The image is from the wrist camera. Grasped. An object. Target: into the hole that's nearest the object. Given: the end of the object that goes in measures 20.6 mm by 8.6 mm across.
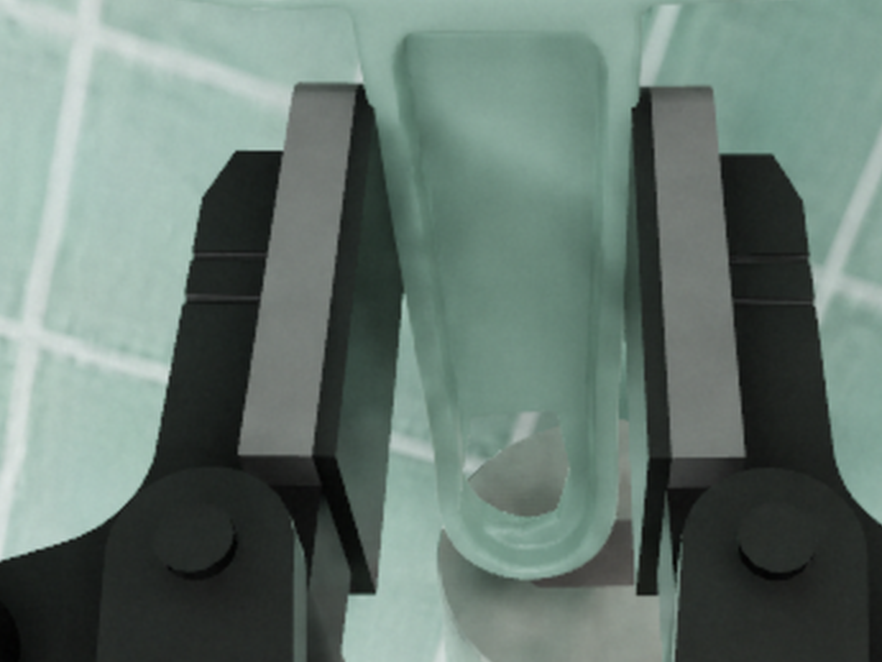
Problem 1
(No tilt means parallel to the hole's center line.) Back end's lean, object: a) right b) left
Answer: b

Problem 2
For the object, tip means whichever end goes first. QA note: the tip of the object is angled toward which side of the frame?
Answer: Right

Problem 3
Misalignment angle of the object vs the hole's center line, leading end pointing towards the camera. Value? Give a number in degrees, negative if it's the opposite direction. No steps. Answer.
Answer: -1

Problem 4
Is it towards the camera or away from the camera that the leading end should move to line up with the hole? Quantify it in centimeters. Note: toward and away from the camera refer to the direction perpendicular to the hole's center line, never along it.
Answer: Away, 0.1 cm

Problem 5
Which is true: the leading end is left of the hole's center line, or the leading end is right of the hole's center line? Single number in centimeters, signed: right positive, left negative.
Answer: -1.1

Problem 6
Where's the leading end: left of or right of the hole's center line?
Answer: Left
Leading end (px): (529, 555)
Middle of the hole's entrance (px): (615, 552)
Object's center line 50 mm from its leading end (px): (511, 258)
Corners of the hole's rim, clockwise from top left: (526, 521), (700, 519), (706, 585), (527, 587)

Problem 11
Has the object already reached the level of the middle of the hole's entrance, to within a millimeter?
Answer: Yes
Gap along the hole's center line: 0.1 cm
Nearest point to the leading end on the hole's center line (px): (615, 550)
